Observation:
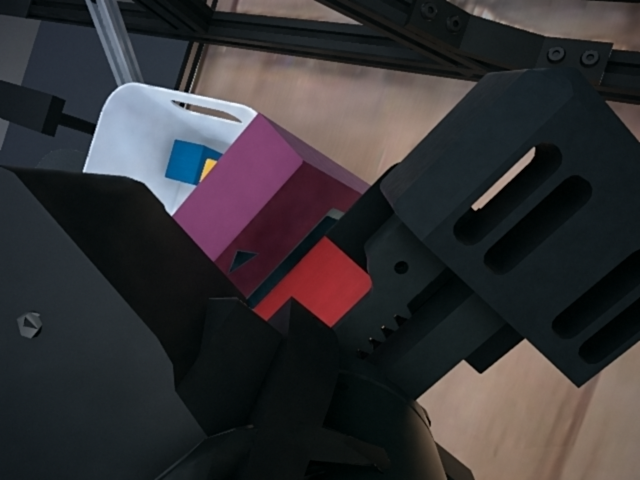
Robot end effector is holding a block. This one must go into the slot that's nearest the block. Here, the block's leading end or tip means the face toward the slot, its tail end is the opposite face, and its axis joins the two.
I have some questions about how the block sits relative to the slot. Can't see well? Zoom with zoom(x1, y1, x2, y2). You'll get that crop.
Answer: zoom(180, 140, 390, 350)
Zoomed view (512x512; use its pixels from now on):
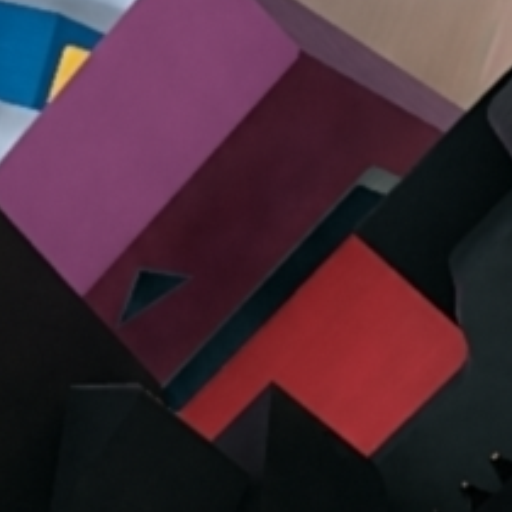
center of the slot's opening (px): (264, 306)
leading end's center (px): (282, 325)
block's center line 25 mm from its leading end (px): (370, 434)
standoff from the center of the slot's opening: 1.0 cm
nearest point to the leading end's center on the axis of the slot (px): (295, 344)
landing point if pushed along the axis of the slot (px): (251, 285)

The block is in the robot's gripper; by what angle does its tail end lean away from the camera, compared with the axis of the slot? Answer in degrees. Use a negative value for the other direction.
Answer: +1

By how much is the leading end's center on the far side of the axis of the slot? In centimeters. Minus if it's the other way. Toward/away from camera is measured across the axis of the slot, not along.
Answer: -1.2
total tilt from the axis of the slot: 1 degree
